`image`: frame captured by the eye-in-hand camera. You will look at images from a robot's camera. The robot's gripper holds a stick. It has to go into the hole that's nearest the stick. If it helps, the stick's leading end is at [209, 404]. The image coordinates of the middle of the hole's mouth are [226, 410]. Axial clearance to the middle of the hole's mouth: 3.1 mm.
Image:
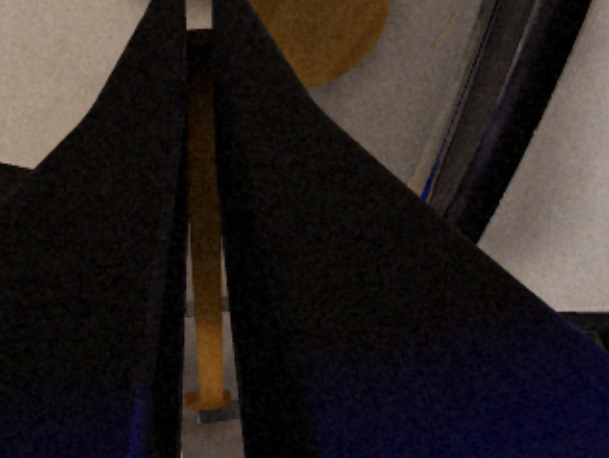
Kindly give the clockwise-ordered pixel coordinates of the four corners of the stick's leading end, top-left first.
[185, 400], [231, 396], [232, 407], [186, 411]

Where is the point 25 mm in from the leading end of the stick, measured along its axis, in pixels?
[206, 355]

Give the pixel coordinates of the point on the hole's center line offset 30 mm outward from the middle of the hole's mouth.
[212, 325]

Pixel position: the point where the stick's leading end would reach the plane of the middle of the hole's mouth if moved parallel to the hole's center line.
[210, 412]

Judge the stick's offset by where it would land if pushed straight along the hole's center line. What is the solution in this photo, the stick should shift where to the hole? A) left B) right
B

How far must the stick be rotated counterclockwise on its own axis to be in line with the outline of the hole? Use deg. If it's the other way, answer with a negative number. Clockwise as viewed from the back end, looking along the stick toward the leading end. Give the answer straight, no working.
1

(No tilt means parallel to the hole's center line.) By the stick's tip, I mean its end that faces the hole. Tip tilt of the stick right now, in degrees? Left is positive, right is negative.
+3°

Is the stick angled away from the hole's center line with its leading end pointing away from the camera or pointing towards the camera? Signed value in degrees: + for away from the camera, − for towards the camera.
14
